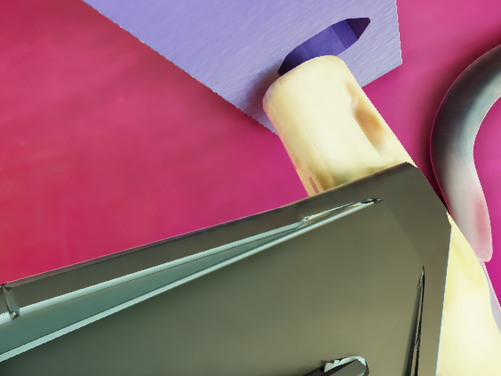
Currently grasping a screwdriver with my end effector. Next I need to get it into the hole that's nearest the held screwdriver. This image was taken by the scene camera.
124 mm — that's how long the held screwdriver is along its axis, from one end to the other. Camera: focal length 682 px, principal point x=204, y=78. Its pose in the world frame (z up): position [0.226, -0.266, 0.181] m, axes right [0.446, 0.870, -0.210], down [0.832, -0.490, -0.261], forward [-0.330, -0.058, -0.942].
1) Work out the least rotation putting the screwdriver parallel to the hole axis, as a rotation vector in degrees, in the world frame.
[0, -1, -1]
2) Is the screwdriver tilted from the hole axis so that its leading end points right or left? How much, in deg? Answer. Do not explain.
Left, 0.5°
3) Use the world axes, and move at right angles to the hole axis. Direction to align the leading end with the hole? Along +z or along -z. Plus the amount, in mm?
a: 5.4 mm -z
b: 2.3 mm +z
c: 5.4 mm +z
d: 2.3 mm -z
d
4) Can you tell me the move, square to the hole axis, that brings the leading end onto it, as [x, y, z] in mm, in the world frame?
[0.0, 7.3, -2.3]
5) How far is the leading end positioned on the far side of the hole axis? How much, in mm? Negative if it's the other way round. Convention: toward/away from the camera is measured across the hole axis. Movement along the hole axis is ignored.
-2.9
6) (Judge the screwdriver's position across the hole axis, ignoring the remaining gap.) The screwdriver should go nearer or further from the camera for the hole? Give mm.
Further, 2.9 mm.
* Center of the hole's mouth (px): x=323, y=47
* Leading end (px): x=298, y=77
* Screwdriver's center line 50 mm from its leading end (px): x=446, y=323
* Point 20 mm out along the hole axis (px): x=377, y=135
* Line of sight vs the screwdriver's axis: 75.2°
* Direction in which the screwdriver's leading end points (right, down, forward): [-0.46, -0.83, 0.32]
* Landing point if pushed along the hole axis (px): x=289, y=62
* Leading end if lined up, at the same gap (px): x=332, y=62
